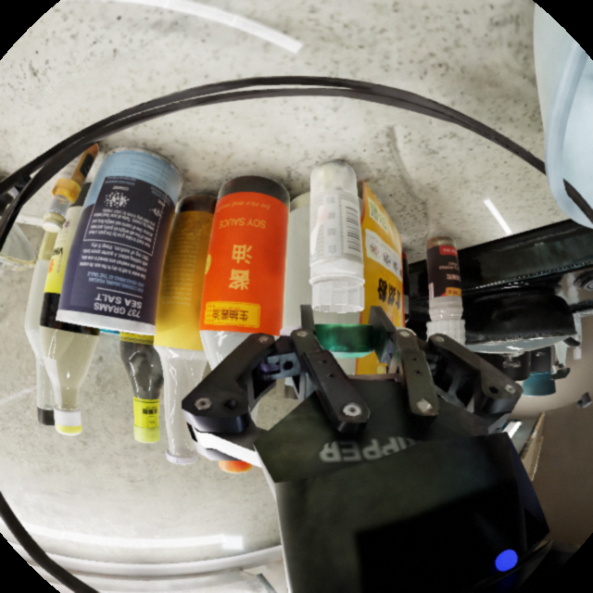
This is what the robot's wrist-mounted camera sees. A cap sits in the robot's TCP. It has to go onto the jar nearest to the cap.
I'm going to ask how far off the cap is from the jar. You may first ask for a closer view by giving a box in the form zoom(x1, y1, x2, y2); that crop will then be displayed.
zoom(280, 250, 400, 370)
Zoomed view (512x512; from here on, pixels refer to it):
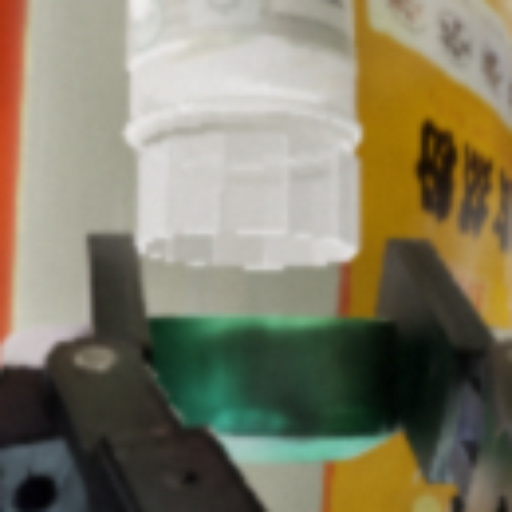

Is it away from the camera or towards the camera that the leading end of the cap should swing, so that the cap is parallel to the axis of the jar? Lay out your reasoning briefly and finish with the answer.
If it were straight, the cap would be seen about 84° from end-on
It's seen about 88° from end-on
Its back end leans 88 - 84 = 4° away from the camera, so its leading end points towards the camera
Answer: Away

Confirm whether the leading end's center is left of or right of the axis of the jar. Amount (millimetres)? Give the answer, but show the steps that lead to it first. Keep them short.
Leading end at x=261, y=320, jar at x=245, y=252
Gap along the axis ≈ 11.9 mm
Pushed straight on, it lands at x=263, y=241
Its miss has a component of 17.8 px right
Scale that way ≈ 6.44 px/mm
Offset = 17.8 / 6.44 = 2.8 mm
Answer: 2.8 mm right

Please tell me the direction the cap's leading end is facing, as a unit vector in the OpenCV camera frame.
[0.03, -0.99, 0.14]

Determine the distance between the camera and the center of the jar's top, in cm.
17.7 cm

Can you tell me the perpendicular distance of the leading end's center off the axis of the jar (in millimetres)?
10.2
